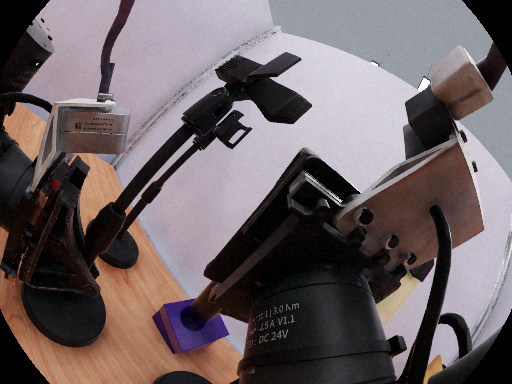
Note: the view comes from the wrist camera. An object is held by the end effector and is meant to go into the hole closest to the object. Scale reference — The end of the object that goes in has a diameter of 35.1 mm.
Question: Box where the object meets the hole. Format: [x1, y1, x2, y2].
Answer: [140, 260, 240, 360]
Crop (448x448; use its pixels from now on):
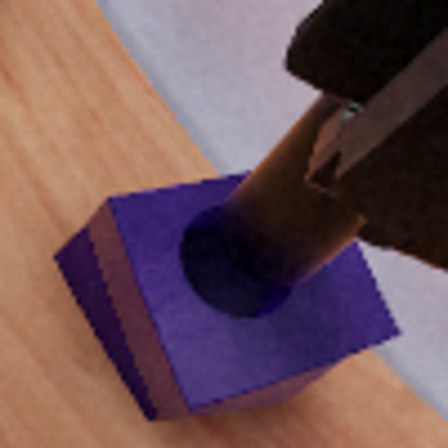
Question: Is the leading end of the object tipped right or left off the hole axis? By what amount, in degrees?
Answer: 1 degree left
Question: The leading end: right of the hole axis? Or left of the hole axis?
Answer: right
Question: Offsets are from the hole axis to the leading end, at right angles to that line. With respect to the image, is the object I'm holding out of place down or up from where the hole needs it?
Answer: up
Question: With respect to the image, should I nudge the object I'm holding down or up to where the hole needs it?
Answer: down
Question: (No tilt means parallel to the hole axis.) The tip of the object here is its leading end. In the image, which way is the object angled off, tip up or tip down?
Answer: Tip down
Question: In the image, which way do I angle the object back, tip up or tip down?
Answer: Tip up
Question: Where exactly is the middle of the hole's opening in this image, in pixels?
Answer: (239, 260)
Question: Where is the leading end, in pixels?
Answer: (267, 238)
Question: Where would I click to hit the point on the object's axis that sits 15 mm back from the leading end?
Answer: (287, 220)
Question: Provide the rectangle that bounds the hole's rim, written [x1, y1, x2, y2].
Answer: [180, 204, 296, 318]
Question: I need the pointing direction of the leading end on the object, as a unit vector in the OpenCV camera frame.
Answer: [-0.57, 0.76, 0.31]
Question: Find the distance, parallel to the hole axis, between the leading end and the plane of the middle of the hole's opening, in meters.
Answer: Hard to tell at this size: about 0.000 to 0.017 m. A closer look would help.
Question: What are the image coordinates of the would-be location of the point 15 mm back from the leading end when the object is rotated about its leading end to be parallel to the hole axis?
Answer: (285, 226)
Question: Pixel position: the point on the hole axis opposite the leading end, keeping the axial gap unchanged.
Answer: (248, 254)
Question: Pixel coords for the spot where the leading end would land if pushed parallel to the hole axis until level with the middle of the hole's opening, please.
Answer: (257, 244)
